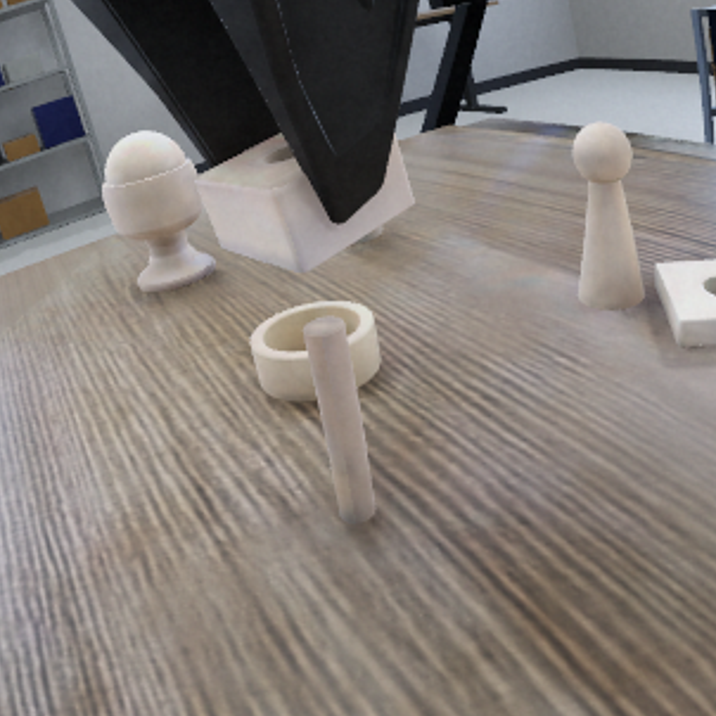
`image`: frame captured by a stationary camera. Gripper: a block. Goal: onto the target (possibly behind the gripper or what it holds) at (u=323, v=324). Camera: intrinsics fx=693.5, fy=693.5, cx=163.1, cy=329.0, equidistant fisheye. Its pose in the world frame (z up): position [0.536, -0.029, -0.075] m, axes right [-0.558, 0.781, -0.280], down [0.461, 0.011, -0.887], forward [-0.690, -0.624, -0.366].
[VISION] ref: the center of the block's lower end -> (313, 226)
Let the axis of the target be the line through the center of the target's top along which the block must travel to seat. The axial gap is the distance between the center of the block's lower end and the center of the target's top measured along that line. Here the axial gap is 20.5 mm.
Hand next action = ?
Tilt the block's back end 5.6° right and 4.6° to the far side, pivoting on its leading end. Move the block 2.4 mm left and 0.7 mm to the near side. Then slide it straight on.

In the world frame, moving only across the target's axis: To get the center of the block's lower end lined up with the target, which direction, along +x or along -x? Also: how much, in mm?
1.7 mm +x

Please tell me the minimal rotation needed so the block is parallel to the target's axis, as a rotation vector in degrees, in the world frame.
[-3, -7, 0]

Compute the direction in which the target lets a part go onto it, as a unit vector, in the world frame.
[0.00, 0.00, -1.00]

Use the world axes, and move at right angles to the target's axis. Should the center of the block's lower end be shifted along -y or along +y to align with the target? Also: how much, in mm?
1.8 mm -y
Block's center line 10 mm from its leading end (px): (297, 179)
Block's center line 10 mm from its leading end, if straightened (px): (302, 176)
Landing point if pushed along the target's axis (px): (334, 321)
